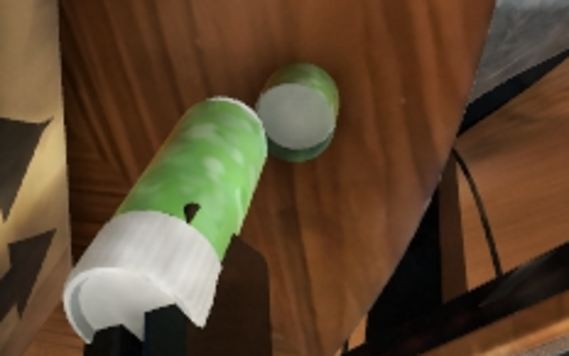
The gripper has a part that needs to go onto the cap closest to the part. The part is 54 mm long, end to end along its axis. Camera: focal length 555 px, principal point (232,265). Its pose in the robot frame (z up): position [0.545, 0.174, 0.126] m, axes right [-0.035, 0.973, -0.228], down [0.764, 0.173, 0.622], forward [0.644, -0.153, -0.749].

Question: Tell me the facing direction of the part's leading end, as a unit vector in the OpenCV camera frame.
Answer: [0.22, -0.62, 0.75]

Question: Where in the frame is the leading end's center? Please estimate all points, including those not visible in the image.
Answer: (226,134)

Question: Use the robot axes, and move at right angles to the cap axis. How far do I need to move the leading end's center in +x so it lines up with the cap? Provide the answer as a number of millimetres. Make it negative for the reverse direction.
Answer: 2

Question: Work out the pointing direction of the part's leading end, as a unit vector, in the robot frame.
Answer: [0.00, -0.01, -1.00]

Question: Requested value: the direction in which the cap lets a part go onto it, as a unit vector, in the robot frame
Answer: [0.00, 0.00, -1.00]

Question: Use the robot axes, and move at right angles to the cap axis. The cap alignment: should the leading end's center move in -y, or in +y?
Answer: +y

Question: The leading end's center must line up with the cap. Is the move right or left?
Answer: Right

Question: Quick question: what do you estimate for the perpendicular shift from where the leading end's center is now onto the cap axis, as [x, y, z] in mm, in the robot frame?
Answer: [2.5, 11.5, 0.0]

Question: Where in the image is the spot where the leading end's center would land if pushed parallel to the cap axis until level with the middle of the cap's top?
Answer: (245,98)

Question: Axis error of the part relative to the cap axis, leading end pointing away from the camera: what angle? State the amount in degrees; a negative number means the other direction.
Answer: 0.3

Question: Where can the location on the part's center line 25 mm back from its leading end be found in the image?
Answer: (192,201)

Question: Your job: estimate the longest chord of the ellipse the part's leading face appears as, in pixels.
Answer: 82

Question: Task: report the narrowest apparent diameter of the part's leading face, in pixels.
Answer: 71

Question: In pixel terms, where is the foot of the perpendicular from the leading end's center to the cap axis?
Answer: (282,153)

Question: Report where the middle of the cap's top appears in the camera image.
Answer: (295,114)
